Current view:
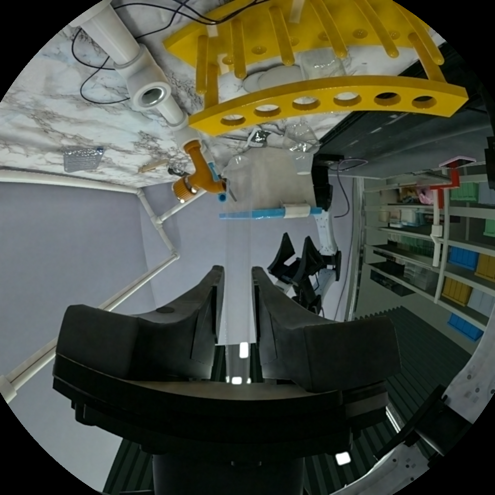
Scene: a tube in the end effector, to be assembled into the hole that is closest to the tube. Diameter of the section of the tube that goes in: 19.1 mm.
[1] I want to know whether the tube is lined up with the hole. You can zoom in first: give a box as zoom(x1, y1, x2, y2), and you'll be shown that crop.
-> zoom(150, 100, 340, 290)
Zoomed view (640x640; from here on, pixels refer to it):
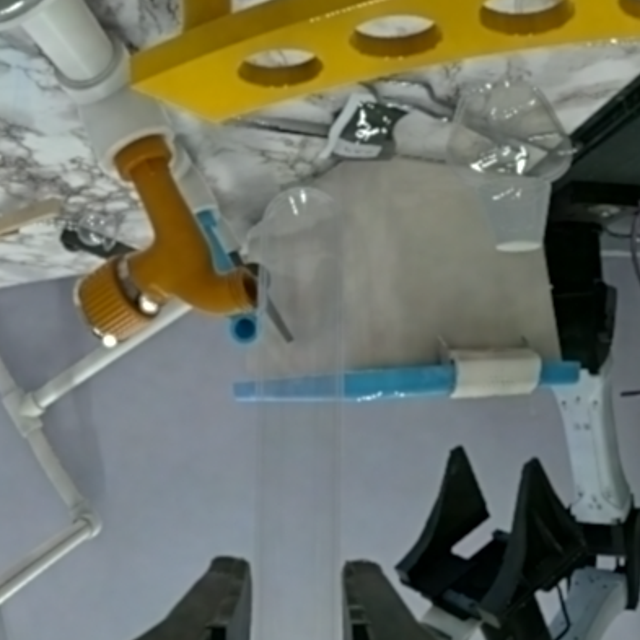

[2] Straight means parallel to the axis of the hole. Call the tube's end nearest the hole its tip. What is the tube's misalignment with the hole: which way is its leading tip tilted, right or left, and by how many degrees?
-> Right, 5 degrees

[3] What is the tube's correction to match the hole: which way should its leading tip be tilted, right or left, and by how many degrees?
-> Left, 5 degrees

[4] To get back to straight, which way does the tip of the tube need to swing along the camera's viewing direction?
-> Toward the camera

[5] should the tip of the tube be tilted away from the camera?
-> no

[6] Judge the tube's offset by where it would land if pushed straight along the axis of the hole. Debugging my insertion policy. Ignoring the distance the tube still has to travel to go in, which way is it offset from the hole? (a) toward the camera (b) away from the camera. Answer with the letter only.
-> a

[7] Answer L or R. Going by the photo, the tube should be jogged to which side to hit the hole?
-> L
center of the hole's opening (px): [280, 69]
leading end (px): [303, 191]
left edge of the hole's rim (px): [237, 73]
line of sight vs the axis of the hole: 63°
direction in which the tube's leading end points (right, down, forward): [0.01, -1.00, 0.03]
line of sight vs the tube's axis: 62°
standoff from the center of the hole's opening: 36.1 mm
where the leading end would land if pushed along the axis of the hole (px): [295, 63]
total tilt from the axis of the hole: 13°
